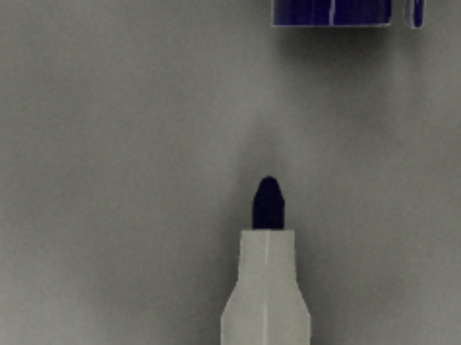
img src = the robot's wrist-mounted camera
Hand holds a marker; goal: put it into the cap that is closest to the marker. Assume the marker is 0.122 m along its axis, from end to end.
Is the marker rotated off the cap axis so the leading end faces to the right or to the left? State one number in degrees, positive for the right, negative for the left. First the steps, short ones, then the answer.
Leading end at (269, 175)
20 mm back along its center line: (265, 319)
If it were straight, that would be at (264, 316)
The difference has a component of 2.1 px to the right
At about 7.09 px/mm, that's 2.1 / 7.09 = 0.3 mm
Its tail end leans asin(0.3 / 20) = 1° that way, so its leading end points to the left
So: -1

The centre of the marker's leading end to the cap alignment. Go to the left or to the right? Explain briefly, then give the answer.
Leading end at (269, 175), cap at (330, 26)
Gap along the axis ≈ 19.5 mm
Pushed straight in, it lands at (274, 27)
Its miss has a component of 55.6 px to the left
Scale that way ≈ 7.6 px/mm
Offset = 55.6 / 7.6 = 7.3 mm
So: Right

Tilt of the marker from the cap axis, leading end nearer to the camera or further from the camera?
Further
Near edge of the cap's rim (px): (331, 26)
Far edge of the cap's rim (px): (328, 26)
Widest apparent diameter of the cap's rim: 101 px
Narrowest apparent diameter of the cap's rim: 1 px
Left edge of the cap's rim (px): (279, 26)
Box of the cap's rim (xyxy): [280, 25, 380, 27]
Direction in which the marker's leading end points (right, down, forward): [0.00, -0.99, -0.15]
